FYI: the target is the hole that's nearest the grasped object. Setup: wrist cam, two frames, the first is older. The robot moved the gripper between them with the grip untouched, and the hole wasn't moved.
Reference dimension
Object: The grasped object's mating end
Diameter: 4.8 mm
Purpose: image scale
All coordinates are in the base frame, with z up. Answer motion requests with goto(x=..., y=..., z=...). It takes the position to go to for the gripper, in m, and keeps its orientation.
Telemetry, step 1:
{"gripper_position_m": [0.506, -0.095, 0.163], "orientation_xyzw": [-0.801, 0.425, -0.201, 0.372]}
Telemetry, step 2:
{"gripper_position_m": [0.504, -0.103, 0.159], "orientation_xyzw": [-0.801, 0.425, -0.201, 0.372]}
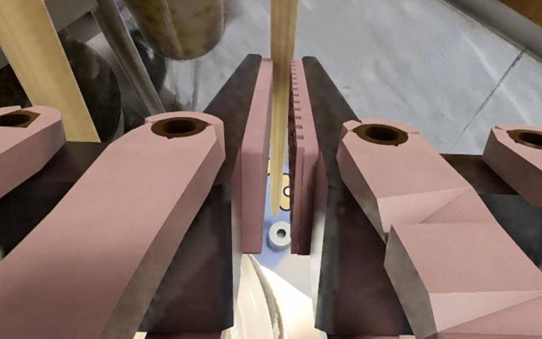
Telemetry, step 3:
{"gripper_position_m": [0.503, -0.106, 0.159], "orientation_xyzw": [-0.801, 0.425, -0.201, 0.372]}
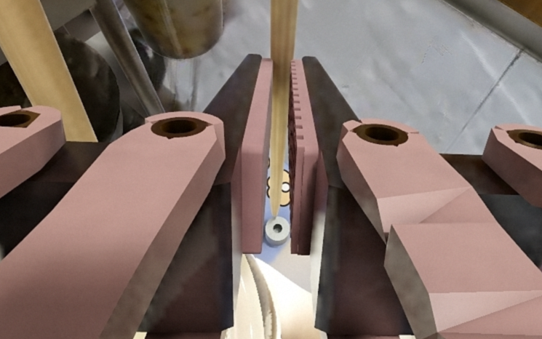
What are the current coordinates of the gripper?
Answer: [0.503, -0.106, 0.159]
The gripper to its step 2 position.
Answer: goto(x=0.504, y=-0.103, z=0.159)
